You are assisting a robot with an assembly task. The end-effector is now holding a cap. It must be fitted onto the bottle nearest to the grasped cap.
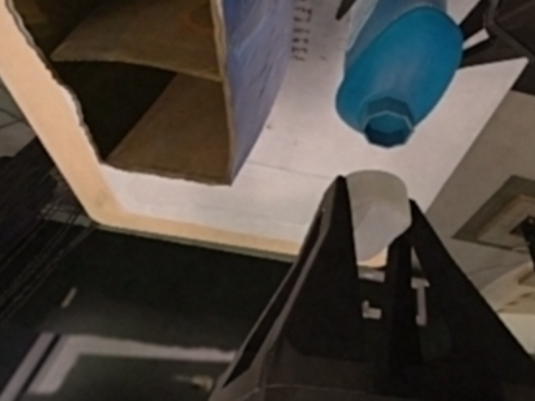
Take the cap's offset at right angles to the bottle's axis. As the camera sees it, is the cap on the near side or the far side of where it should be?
the far side
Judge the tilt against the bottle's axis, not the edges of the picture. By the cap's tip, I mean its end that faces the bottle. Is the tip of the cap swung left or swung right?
It's swung left.
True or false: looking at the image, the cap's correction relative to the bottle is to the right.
True
